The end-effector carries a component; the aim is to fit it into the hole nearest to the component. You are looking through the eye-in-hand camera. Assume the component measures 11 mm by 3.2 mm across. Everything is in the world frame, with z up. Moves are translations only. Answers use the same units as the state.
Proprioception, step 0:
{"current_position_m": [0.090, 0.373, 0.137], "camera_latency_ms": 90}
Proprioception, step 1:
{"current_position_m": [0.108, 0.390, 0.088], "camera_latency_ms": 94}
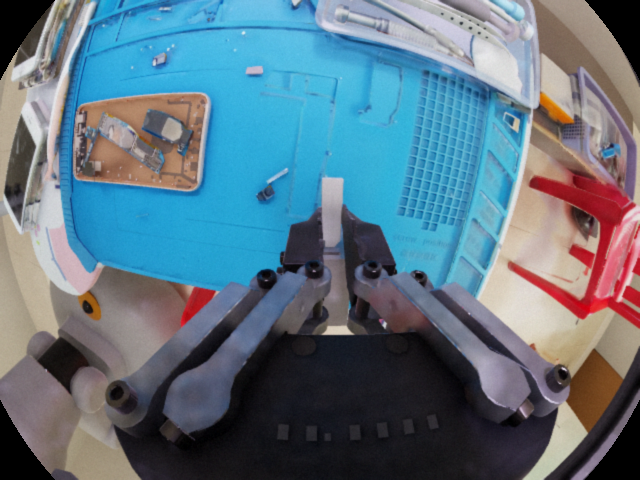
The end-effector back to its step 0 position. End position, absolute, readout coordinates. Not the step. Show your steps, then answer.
Now at [0.108, 0.390, 0.088]
Move by [-0.018, -0.017, 0.049]
x: 0.108 - 0.018 = 0.090
y: 0.390 - 0.017 = 0.373
z: 0.088 + 0.049 = 0.137
Answer: [0.090, 0.373, 0.137]
